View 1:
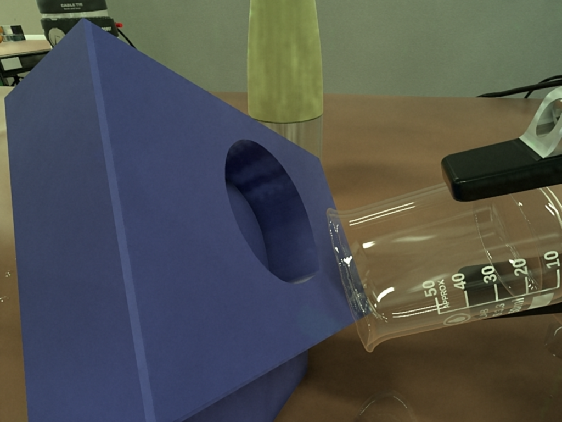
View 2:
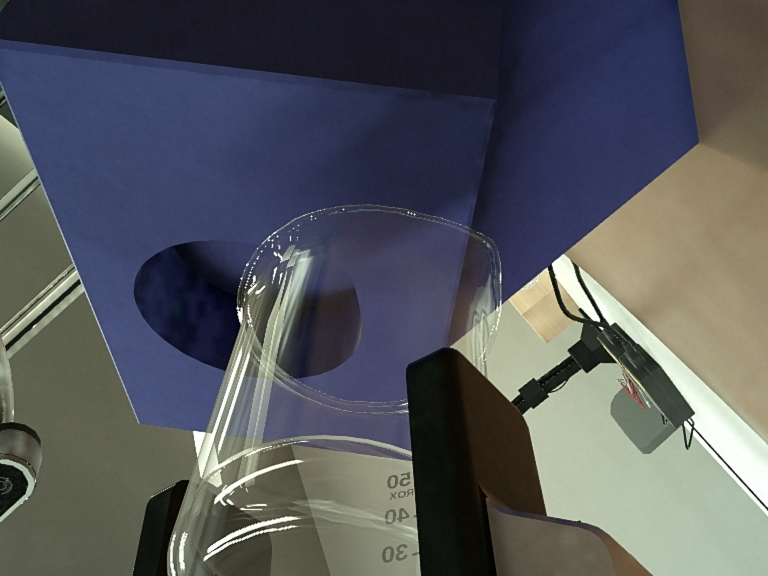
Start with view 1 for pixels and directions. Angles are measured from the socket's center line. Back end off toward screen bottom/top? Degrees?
Toward screen bottom, 5°

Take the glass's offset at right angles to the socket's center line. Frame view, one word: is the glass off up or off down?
down

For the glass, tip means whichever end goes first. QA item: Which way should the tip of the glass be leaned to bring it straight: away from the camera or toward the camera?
The tip should be leaned 15° away from the camera.

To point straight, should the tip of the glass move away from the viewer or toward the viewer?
away

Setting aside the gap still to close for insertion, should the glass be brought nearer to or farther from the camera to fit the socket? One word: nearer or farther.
nearer
